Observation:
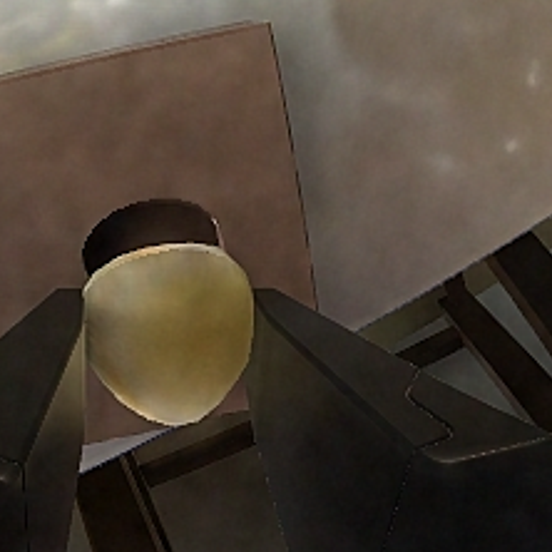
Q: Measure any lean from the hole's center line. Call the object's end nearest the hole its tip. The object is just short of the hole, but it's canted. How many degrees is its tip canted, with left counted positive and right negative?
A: -3°
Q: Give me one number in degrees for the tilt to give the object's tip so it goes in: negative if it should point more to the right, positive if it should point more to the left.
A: +3°
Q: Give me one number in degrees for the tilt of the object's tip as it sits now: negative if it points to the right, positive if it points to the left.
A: -3°
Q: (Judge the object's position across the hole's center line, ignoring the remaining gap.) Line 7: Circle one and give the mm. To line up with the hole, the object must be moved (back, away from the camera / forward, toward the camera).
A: Back, away from the camera, 5 mm
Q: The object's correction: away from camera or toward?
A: Away from the camera.
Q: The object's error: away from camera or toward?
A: Toward the camera.
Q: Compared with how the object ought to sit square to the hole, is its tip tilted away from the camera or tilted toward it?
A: Toward it
